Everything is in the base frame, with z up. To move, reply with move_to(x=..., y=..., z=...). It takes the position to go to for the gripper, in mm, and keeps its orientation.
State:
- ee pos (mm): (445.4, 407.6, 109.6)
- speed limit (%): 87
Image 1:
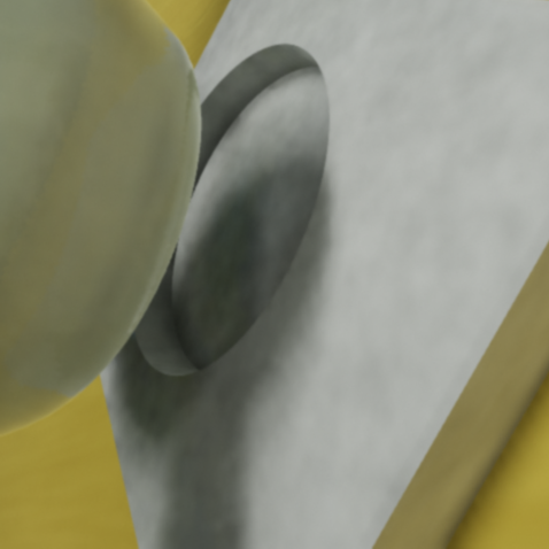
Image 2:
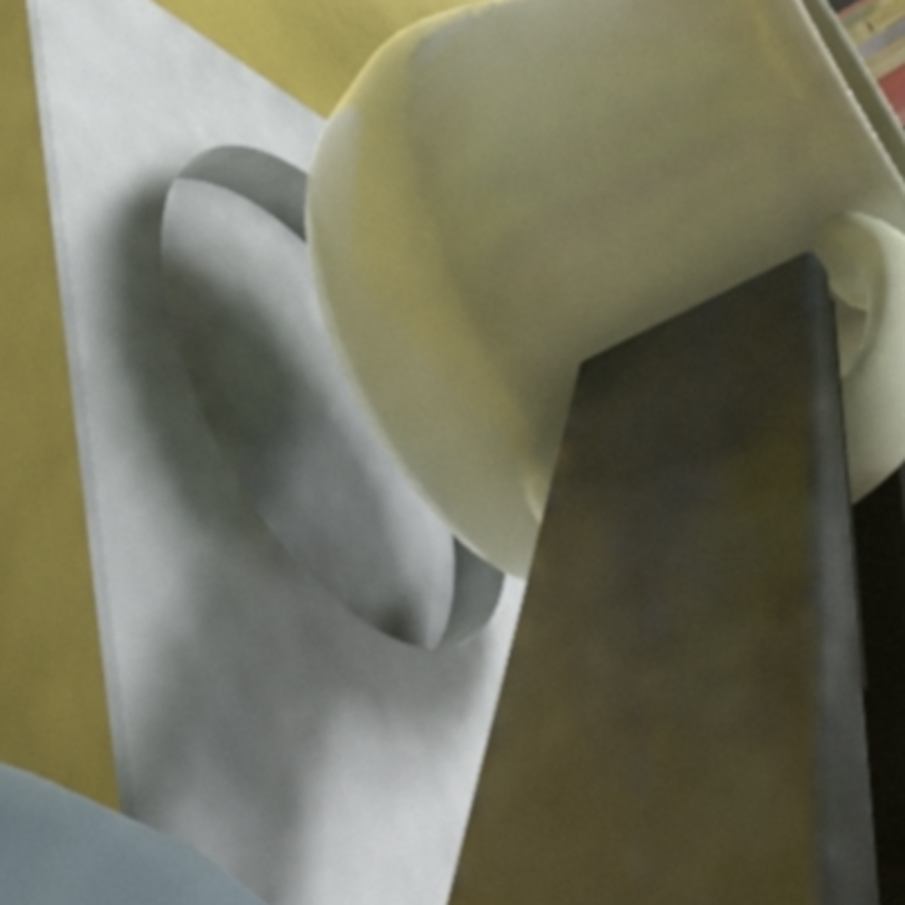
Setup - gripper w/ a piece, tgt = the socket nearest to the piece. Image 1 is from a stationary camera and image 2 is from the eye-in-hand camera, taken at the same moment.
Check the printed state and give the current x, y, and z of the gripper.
(445.4, 407.6, 109.6)
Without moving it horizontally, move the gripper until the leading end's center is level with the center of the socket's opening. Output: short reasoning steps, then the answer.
Now at (445.4, 407.6, 109.6)
Move by (0.0, 0.0, -19.5)
x: 445.4 + 0.0 = 445.4
y: 407.6 + 0.0 = 407.6
z: 109.6 - 19.5 = 90.1
Answer: move_to(x=445.4, y=407.6, z=90.1)
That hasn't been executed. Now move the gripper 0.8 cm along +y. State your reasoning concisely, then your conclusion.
Now at (445.4, 407.6, 109.6)
Move by (0.0, 8.0, 0.0)
x: 445.4 + 0.0 = 445.4
y: 407.6 + 8.0 = 415.6
z: 109.6 + 0.0 = 109.6
Answer: move_to(x=445.4, y=415.6, z=109.6)
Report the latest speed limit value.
87%
